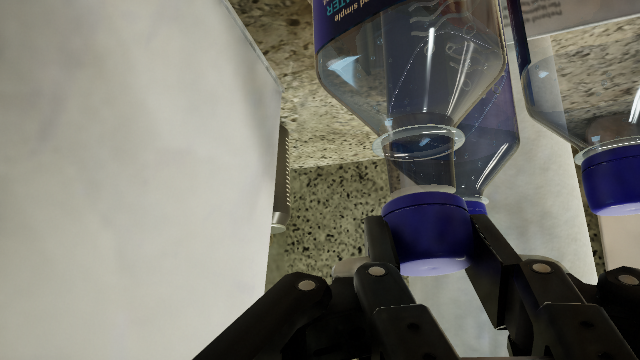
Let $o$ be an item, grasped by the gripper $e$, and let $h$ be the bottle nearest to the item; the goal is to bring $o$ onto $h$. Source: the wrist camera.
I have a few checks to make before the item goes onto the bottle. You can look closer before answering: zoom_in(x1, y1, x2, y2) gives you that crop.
zoom_in(340, 130, 490, 280)
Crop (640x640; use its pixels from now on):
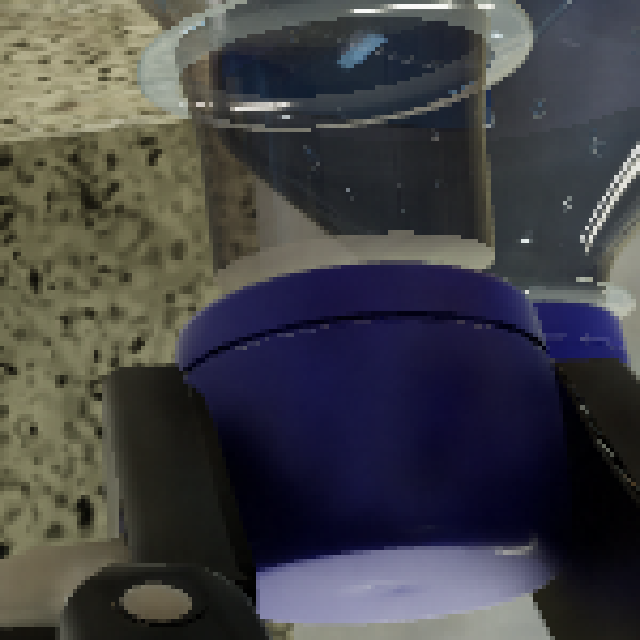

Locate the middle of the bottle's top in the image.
(353, 271)

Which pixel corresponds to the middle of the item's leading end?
(351, 326)

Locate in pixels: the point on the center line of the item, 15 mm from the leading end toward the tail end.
(373, 503)

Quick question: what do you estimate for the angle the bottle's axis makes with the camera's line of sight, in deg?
76

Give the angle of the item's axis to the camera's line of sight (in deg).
70

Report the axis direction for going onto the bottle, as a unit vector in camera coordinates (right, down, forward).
[-0.04, -0.96, 0.28]

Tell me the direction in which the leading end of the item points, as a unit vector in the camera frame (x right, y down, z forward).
[-0.02, -0.91, 0.41]

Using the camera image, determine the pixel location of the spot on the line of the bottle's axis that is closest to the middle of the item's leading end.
(358, 326)

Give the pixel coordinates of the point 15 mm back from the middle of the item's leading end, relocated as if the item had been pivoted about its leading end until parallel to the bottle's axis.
(370, 508)

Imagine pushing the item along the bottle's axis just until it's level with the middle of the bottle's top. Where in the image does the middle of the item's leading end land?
(346, 271)

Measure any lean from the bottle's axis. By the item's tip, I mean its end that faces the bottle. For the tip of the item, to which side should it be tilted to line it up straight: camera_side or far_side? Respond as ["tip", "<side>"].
["tip", "camera_side"]

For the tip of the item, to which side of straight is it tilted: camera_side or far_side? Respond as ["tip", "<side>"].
["tip", "far_side"]

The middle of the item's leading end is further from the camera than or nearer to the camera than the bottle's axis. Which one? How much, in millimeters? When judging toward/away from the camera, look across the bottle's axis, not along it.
0.3 mm nearer

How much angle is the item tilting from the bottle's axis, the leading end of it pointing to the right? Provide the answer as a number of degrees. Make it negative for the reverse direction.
-1
